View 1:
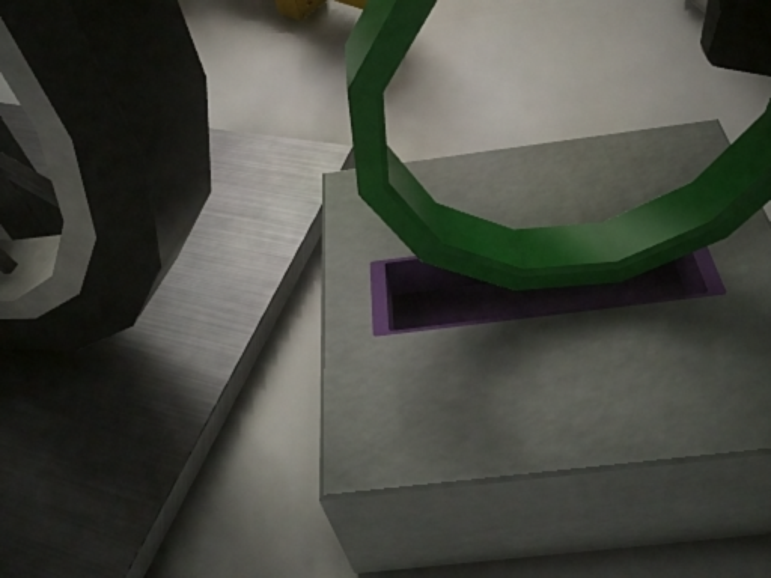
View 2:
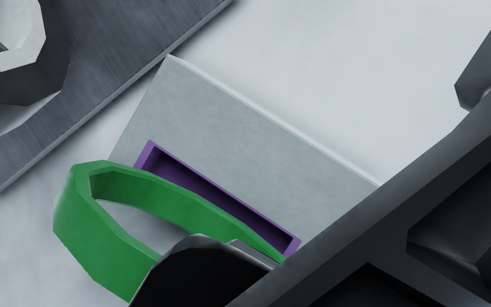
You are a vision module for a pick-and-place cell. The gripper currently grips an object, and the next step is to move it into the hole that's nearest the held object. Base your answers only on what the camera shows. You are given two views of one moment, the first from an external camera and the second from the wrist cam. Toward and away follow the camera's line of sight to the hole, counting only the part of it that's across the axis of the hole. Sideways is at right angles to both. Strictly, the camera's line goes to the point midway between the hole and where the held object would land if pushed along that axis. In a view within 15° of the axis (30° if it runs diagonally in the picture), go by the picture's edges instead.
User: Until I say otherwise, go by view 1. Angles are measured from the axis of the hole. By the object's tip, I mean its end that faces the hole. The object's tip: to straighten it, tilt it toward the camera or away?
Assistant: Away, by 2°.
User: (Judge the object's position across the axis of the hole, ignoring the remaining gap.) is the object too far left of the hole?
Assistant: no
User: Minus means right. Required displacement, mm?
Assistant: 4.2 mm
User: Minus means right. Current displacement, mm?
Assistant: -4.2 mm
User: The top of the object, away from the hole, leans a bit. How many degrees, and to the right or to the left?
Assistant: 5° to the right
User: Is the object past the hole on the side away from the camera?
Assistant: No
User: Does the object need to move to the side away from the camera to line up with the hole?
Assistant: Yes
